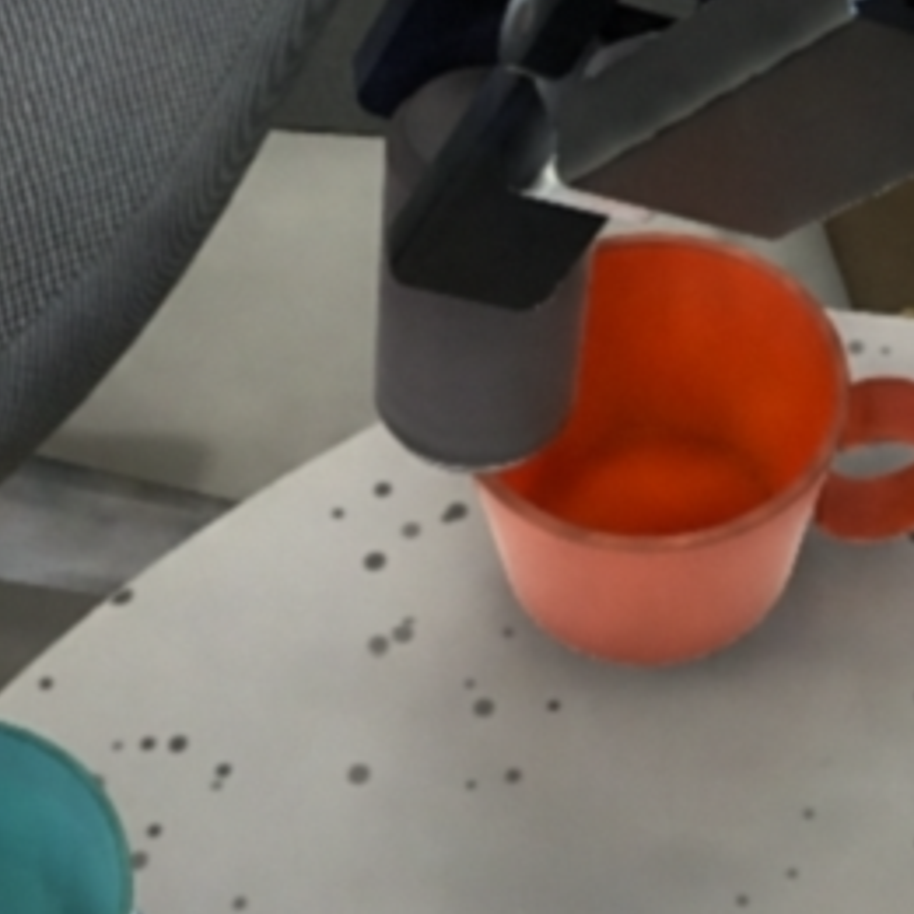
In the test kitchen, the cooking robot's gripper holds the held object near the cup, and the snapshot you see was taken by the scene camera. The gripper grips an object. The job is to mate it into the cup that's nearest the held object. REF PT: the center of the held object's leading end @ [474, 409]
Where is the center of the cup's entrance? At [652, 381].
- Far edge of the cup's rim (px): [644, 241]
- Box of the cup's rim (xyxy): [466, 241, 836, 535]
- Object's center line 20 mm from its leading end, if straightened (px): [468, 318]
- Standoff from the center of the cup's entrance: 7.9 mm
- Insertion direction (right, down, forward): [-0.09, 0.72, 0.69]
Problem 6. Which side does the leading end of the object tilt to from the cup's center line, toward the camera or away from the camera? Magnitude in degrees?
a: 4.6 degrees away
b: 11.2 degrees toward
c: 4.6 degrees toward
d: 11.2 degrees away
c
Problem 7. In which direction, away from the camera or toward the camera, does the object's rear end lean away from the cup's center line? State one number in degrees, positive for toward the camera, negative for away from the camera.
-4.6
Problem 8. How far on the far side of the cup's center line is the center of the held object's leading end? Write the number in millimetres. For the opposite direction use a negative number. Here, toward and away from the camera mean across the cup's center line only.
-9.5
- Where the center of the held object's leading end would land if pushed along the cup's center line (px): [476, 443]
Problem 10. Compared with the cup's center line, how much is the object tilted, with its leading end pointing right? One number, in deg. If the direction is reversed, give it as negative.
-5.4
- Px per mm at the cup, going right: 6.9
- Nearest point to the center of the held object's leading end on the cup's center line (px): [652, 347]
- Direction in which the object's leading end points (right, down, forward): [-0.18, 0.77, 0.61]
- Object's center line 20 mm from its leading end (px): [482, 309]
